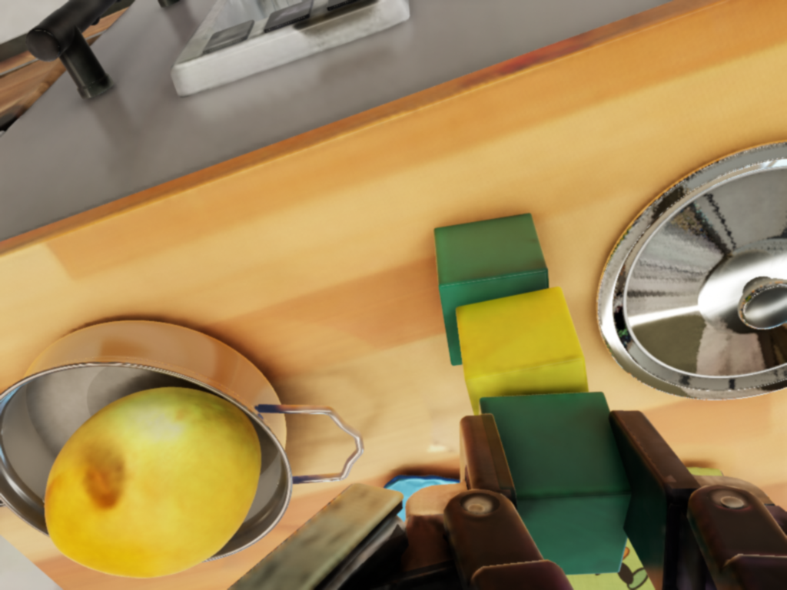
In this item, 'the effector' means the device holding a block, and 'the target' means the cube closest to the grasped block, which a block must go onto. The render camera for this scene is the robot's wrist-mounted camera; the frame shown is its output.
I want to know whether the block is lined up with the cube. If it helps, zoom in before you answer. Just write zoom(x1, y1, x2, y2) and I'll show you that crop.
zoom(350, 280, 660, 590)
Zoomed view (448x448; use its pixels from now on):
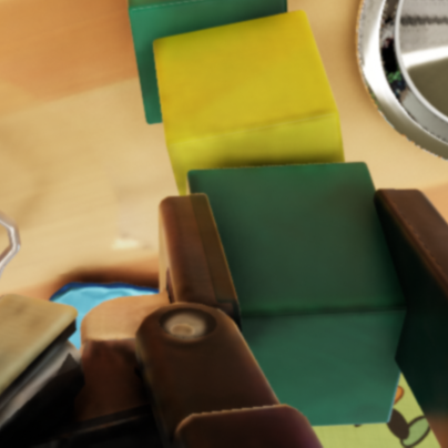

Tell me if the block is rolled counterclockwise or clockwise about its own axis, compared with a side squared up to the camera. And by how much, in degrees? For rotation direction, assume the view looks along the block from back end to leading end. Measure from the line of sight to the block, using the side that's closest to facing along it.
13 degrees clockwise

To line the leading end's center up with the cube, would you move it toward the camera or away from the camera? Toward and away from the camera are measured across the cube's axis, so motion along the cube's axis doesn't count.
Toward

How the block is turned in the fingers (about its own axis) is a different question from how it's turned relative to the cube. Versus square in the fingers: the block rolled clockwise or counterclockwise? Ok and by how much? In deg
1 degree counterclockwise

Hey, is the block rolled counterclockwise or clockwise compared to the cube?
Clockwise

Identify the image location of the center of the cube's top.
(264, 193)

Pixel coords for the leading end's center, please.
(270, 224)

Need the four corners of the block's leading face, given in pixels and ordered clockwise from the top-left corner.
(186, 167), (366, 159), (346, 276), (182, 284)

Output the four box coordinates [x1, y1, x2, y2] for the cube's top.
[166, 112, 355, 265]

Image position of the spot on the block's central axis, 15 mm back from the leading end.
(287, 296)

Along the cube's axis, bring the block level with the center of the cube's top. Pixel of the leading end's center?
(265, 204)

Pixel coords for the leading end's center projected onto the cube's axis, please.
(269, 214)

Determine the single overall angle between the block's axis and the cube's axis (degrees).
1
